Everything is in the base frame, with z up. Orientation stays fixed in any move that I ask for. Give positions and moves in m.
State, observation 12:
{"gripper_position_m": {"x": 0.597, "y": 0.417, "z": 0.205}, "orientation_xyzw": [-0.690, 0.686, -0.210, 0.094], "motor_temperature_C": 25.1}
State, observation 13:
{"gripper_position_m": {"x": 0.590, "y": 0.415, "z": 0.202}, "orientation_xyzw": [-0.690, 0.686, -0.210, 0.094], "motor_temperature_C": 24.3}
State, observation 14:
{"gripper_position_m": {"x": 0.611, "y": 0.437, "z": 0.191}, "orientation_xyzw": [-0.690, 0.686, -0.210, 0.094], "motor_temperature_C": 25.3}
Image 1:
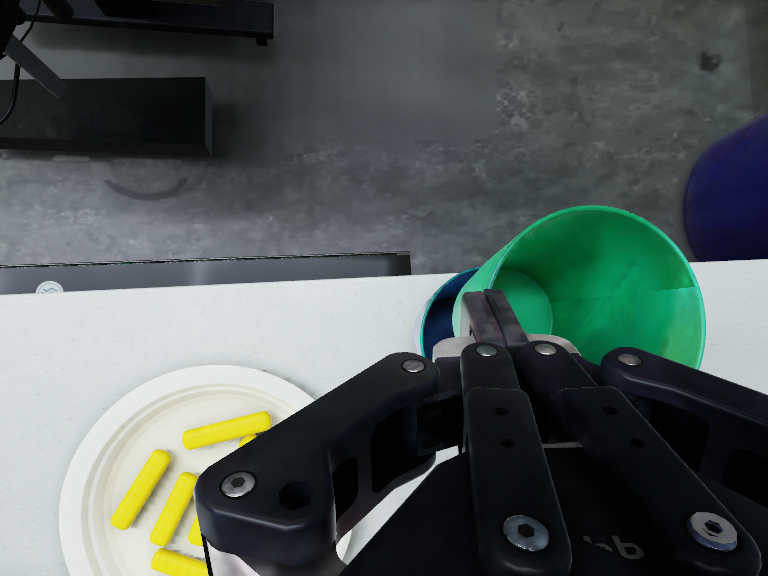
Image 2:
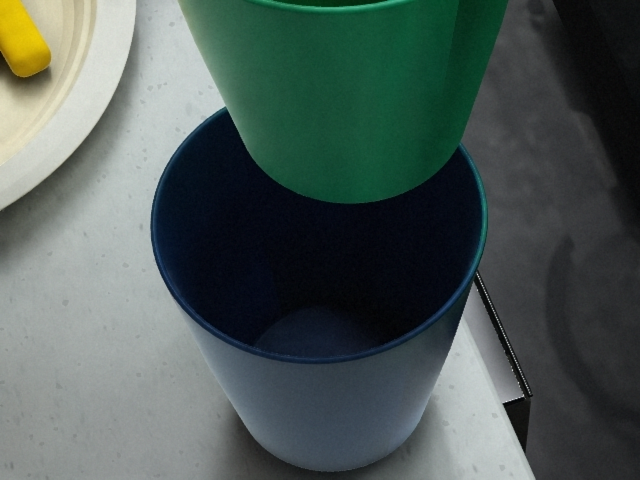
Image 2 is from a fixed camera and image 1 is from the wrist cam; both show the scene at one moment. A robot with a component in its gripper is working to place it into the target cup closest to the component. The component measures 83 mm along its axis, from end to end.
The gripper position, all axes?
{"x": 0.611, "y": 0.437, "z": 0.191}
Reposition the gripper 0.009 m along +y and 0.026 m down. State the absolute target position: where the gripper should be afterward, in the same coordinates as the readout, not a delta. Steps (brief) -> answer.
Now at {"x": 0.611, "y": 0.437, "z": 0.191}
Move by {"x": 0.000, "y": 0.009, "z": -0.026}
x: 0.611 + 0.000 = 0.611
y: 0.437 + 0.009 = 0.446
z: 0.191 - 0.026 = 0.165
Final answer: {"x": 0.611, "y": 0.446, "z": 0.165}
